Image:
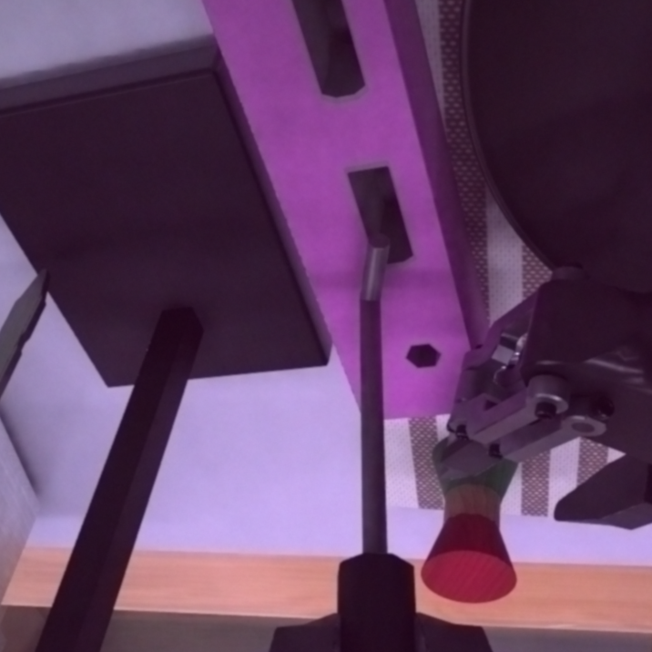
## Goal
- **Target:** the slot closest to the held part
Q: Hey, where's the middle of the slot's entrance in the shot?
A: [381, 218]

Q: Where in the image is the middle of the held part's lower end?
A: [373, 267]

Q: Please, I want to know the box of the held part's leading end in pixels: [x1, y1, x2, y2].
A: [359, 232, 388, 298]

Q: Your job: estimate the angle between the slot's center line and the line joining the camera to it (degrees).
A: 37°

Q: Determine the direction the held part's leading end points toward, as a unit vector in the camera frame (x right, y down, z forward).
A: [0.01, -0.82, 0.57]

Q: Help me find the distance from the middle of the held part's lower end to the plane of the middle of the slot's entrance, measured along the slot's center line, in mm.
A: 5.9 mm

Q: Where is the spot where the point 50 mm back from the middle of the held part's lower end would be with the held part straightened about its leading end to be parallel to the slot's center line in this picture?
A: [351, 393]

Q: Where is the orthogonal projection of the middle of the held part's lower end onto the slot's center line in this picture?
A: [379, 231]

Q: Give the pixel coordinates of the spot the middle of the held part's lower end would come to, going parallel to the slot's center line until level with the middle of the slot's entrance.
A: [375, 254]

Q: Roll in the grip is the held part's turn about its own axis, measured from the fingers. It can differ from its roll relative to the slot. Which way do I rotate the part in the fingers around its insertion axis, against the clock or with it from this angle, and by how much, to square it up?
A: Against the clock, 6°

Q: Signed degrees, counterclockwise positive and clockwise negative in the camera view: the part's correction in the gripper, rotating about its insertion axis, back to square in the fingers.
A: 6°

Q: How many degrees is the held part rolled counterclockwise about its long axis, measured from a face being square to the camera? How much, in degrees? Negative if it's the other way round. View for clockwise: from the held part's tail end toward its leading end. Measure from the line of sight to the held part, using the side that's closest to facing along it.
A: -7

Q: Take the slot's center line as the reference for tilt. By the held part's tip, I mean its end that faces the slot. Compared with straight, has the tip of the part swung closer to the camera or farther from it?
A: closer

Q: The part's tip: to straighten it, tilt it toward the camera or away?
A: Away, by 6°.

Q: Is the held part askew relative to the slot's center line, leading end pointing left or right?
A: left

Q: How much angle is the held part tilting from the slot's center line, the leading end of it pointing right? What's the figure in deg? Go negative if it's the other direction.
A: -8

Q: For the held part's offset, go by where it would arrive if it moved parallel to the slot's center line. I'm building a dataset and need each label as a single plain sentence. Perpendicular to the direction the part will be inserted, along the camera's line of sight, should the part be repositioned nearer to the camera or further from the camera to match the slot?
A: It should be repositioned nearer to the camera.

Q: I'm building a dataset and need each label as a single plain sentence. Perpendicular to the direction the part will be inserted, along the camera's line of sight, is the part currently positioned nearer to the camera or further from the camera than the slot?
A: It is positioned further from the camera.

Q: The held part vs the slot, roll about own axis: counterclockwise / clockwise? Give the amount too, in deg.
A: clockwise, 21°

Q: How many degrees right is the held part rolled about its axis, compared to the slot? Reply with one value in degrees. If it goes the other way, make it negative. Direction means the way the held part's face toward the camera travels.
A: 21
